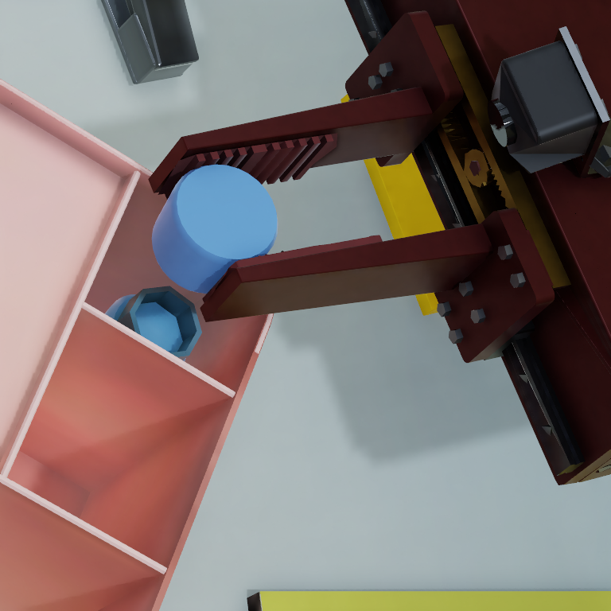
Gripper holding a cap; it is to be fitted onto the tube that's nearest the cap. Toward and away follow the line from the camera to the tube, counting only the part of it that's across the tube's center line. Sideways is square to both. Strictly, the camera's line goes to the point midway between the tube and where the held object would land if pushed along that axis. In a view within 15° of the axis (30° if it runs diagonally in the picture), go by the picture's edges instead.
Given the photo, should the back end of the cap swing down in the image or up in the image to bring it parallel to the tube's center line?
down
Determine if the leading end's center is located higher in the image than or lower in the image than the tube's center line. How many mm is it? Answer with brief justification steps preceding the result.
Leading end at [198, 250], tube at [166, 322]
Gap along the axis ≈ 26.9 mm
Pushed straight on, it lands at [152, 287]
Its miss has a component of 35.5 px up in the image
Scale that way ≈ 3.87 px/mm
Offset = 35.5 / 3.87 = 9.2 mm
Final answer: 9.2 mm higher
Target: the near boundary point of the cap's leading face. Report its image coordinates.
[164, 277]
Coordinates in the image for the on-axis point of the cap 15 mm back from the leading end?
[218, 222]
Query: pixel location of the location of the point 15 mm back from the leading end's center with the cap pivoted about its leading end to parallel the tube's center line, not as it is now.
[225, 228]
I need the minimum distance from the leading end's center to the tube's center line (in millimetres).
9.7
